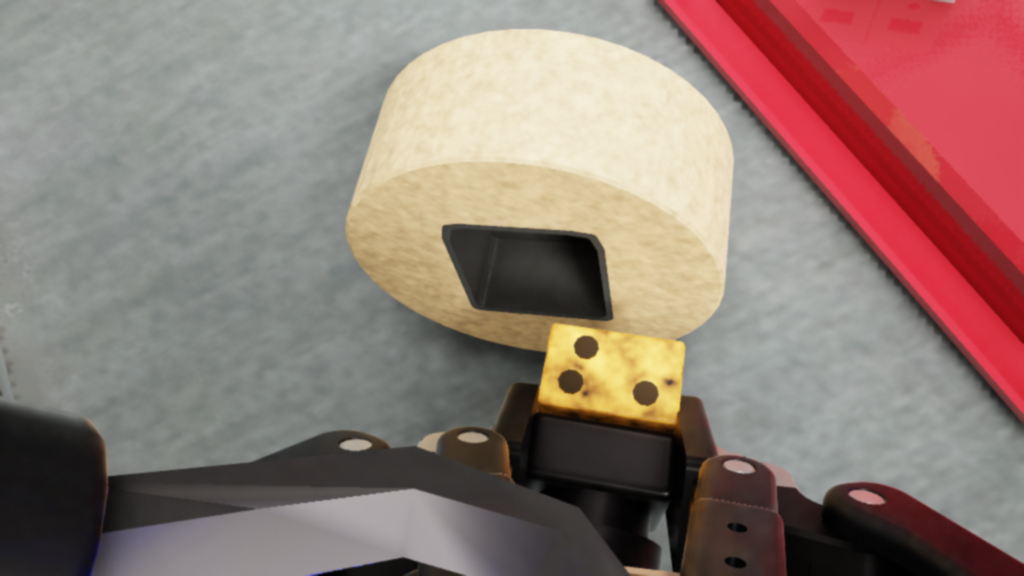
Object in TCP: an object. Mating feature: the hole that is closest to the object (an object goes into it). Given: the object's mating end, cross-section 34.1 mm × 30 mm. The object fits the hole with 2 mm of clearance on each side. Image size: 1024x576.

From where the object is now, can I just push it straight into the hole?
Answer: Not yet. Roll the object 7 degrees anticlockwise, as seen from its tail end. Move the object 22.1 mm to the left. Then push it straight in.
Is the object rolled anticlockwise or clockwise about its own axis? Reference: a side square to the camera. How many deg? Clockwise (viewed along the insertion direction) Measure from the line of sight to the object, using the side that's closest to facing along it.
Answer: 0 degrees
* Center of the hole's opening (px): [530, 275]
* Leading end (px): [613, 361]
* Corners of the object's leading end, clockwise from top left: [551, 320], [686, 340], [667, 398], [552, 380]
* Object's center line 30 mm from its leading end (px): [595, 493]
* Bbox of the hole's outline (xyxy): [443, 227, 607, 317]
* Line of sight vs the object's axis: 66 degrees
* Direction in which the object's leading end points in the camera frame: [0.18, -0.87, 0.46]
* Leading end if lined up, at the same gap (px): [516, 347]
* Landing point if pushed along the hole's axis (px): [623, 287]
